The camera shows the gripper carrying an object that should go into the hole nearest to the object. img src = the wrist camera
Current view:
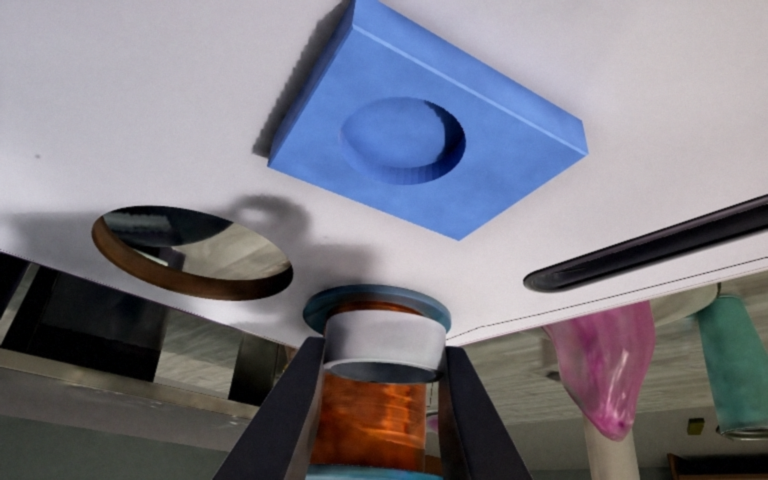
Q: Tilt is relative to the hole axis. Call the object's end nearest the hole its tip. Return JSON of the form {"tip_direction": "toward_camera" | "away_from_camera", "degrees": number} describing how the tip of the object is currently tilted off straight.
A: {"tip_direction": "toward_camera", "degrees": 5.3}
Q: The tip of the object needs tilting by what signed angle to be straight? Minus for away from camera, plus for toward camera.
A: -5.3°
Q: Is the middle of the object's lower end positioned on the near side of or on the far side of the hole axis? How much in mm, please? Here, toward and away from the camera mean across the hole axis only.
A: 15.2 mm to the far side
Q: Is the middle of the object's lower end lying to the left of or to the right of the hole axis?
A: Left
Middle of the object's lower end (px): [386, 328]
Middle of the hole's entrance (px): [401, 145]
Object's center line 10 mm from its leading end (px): [382, 372]
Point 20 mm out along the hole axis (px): [397, 212]
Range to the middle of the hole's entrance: 12.1 cm
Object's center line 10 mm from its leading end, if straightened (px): [383, 371]
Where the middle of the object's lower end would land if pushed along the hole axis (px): [395, 183]
